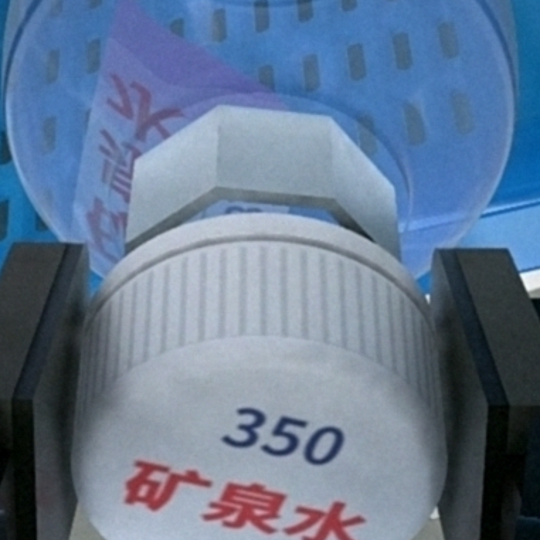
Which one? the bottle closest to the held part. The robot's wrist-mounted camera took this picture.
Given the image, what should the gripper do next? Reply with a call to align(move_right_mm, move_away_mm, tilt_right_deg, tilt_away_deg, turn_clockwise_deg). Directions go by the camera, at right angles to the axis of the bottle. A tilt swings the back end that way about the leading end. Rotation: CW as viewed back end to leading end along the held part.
align(-0.1, -3.3, 0, -4, 0)
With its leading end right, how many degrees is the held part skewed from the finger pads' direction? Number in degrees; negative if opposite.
0
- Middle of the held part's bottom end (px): (259, 344)
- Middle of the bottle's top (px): (258, 302)
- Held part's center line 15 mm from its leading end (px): (259, 467)
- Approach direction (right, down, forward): [-0.01, -0.58, 0.81]
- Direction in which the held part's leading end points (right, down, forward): [-0.01, -0.63, 0.77]
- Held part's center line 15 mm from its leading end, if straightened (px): (258, 460)
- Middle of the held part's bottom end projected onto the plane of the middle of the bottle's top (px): (259, 328)
